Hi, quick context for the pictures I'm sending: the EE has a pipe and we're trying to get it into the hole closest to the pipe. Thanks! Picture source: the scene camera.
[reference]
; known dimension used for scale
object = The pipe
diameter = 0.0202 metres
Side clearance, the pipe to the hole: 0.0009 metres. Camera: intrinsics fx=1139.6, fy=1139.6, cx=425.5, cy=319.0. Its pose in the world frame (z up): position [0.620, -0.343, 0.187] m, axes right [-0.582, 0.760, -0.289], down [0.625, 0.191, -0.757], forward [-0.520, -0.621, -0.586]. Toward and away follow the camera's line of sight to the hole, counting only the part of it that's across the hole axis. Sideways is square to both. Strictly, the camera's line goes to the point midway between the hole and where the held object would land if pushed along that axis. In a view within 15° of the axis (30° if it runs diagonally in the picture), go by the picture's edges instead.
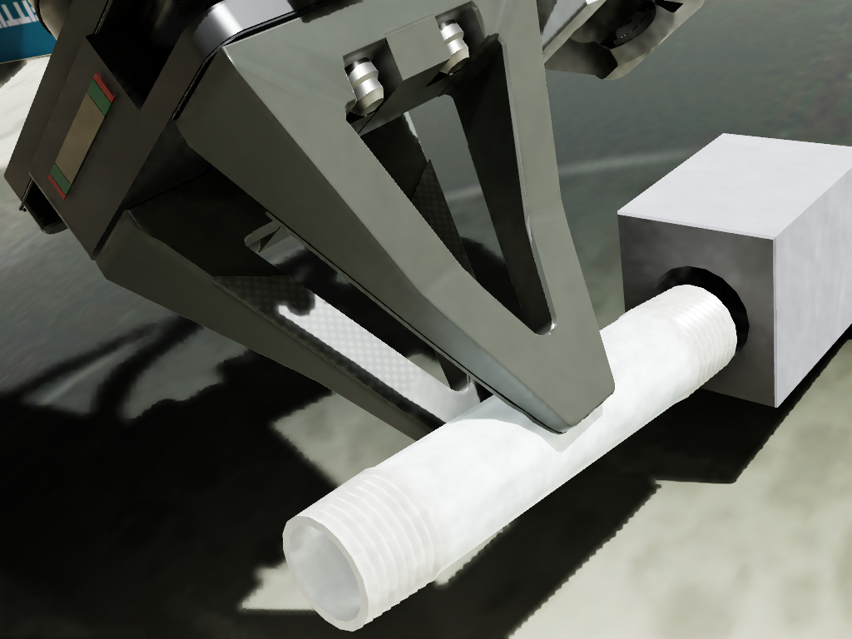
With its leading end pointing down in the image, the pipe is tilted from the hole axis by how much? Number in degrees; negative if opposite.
6

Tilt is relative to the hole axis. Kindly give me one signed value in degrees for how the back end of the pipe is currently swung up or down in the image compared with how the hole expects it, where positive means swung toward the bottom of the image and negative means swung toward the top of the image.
-6°

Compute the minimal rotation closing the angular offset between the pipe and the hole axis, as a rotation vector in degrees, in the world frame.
[-1, 5, 4]

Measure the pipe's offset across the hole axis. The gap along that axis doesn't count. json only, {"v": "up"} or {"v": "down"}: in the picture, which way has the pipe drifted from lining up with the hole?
{"v": "down"}

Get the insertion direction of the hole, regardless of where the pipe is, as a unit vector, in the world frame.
[-0.98, 0.00, -0.22]

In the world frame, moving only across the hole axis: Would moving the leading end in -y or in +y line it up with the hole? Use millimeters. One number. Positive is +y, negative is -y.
-0.6

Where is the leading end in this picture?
(694, 329)

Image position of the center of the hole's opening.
(698, 315)

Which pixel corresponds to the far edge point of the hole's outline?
(668, 343)

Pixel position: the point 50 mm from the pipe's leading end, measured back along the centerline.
(536, 433)

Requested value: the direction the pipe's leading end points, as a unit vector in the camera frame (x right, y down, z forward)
[0.70, -0.36, 0.62]

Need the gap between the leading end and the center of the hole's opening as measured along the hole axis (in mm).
2.8 mm

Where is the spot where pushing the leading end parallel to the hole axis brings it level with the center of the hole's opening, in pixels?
(701, 322)

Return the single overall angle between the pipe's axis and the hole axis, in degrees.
6 degrees
